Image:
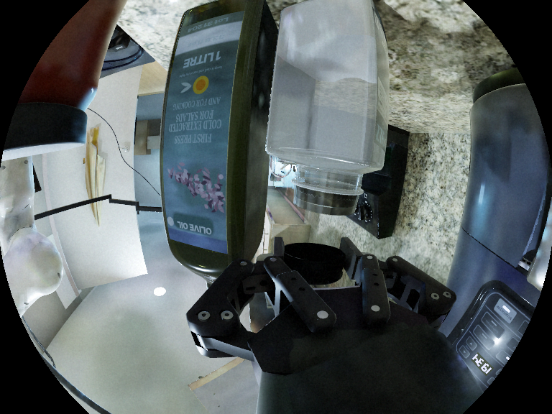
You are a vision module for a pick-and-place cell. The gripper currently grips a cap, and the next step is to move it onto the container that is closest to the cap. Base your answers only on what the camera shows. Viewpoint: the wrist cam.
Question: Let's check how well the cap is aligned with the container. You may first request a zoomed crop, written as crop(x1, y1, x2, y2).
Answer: crop(240, 160, 370, 290)
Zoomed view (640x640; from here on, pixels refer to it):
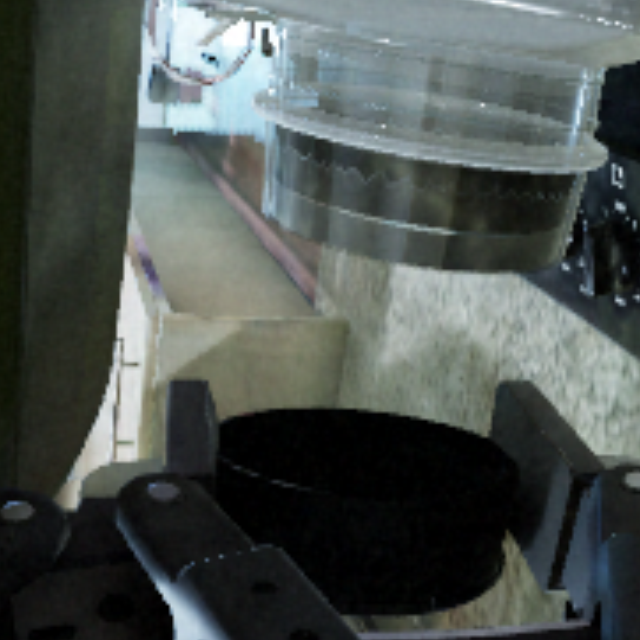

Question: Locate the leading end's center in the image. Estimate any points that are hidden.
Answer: (361, 447)

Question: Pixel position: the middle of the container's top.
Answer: (414, 227)

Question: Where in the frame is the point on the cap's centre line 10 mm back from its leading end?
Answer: (355, 502)

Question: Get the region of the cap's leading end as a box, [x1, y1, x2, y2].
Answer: [201, 406, 519, 502]

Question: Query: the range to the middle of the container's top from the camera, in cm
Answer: 15.0 cm

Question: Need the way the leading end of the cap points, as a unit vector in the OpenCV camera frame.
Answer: [0.07, -1.00, -0.07]

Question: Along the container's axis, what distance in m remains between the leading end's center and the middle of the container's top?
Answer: 0.0390 m

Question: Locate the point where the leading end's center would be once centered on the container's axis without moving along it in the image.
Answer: (376, 448)

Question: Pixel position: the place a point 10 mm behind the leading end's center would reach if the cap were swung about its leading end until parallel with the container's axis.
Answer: (352, 497)

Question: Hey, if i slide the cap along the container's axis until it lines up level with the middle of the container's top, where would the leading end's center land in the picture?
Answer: (397, 225)

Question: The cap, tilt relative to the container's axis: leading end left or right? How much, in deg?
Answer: Left, 3.8 degrees

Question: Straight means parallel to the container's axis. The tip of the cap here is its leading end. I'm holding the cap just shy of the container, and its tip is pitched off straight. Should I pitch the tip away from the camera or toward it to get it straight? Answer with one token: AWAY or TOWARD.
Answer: TOWARD
